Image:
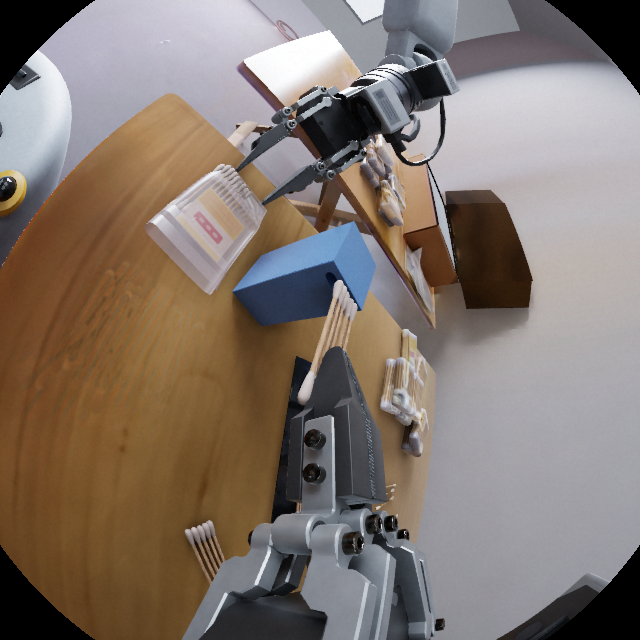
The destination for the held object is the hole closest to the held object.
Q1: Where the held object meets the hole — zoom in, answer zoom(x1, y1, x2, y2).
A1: zoom(300, 230, 420, 350)
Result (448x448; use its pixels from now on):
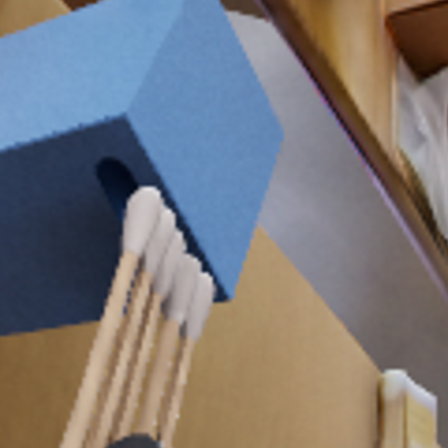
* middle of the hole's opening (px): (136, 216)
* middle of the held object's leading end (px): (175, 235)
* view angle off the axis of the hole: 44 deg
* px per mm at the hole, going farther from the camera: 4.9
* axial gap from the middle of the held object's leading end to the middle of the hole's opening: 4.0 mm
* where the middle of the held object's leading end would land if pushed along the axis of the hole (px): (182, 217)
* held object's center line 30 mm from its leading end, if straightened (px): (111, 395)

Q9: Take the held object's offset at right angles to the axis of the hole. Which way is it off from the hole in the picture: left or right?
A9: Right

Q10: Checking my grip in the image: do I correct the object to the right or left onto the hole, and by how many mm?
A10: Left, 6.3 mm

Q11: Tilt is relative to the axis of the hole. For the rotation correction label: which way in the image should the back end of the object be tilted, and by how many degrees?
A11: Left, 4°

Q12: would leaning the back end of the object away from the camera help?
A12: yes

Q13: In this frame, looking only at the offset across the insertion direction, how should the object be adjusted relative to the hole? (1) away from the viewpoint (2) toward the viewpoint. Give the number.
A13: 1

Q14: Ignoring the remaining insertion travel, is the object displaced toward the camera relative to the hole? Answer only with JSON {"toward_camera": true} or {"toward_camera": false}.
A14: {"toward_camera": true}
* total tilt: 6 deg
